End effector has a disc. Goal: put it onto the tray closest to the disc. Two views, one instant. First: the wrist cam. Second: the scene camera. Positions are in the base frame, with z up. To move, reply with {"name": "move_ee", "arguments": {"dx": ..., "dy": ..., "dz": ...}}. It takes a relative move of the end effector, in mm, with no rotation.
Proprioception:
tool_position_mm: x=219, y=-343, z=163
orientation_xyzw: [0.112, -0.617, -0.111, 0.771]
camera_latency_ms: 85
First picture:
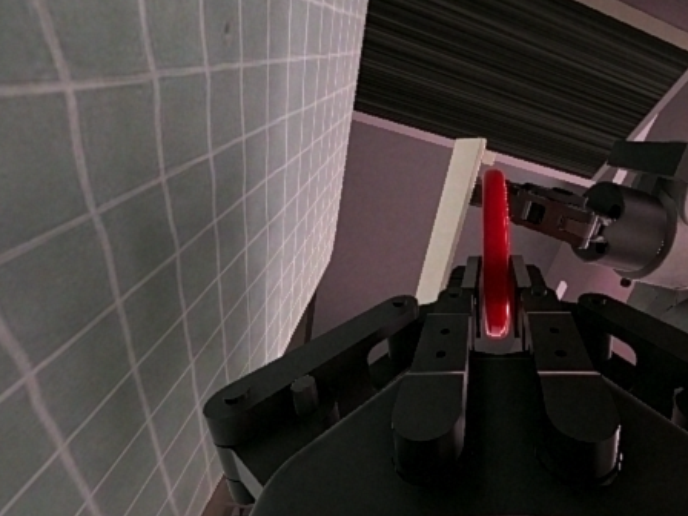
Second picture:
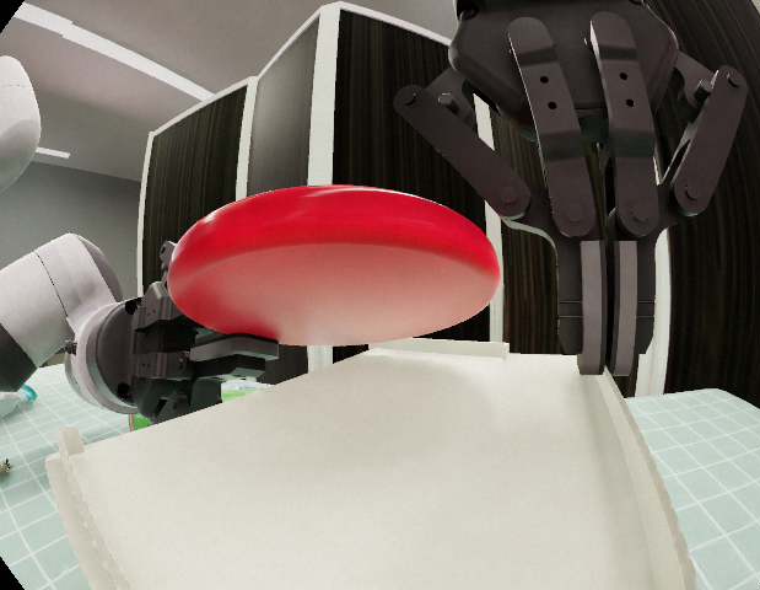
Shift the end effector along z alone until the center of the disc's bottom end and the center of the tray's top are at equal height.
{"name": "move_ee", "arguments": {"dx": 0, "dy": 0, "dz": -21}}

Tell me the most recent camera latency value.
85 ms
